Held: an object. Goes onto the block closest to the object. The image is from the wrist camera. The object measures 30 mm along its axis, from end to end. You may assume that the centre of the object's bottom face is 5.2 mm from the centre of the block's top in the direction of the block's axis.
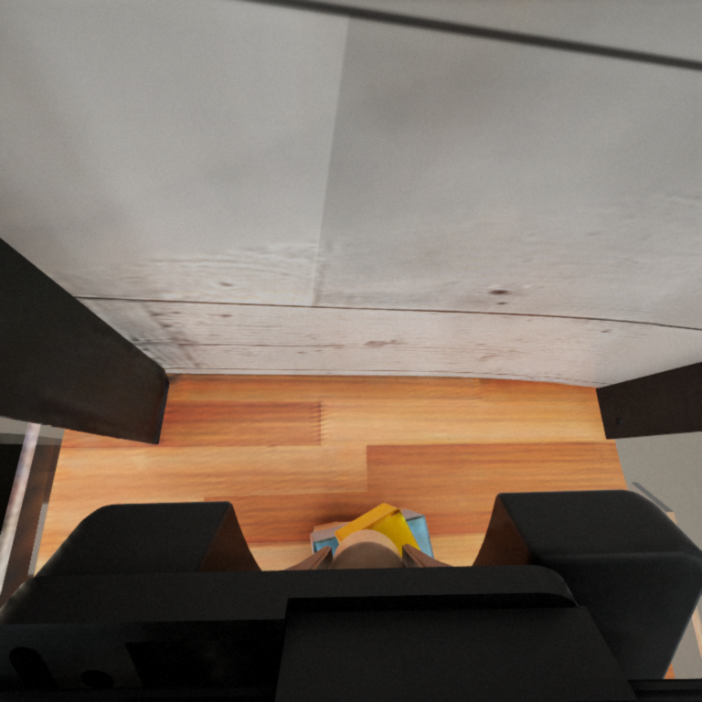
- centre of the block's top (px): [386, 557]
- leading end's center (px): [367, 567]
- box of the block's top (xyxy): [340, 507, 432, 611]
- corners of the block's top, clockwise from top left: [340, 543], [399, 507], [432, 571], [372, 611]
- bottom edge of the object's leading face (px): [367, 609]
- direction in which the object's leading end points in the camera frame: [0.04, 0.31, 0.95]
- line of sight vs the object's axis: 12°
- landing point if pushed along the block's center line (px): [364, 564]
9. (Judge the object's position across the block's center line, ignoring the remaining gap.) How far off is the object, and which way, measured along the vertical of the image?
3 mm toward the bottom
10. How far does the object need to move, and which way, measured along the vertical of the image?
3 mm toward the top
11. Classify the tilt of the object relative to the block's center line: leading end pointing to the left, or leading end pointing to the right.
right
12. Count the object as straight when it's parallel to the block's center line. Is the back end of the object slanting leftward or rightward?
It slants leftward.
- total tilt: 11°
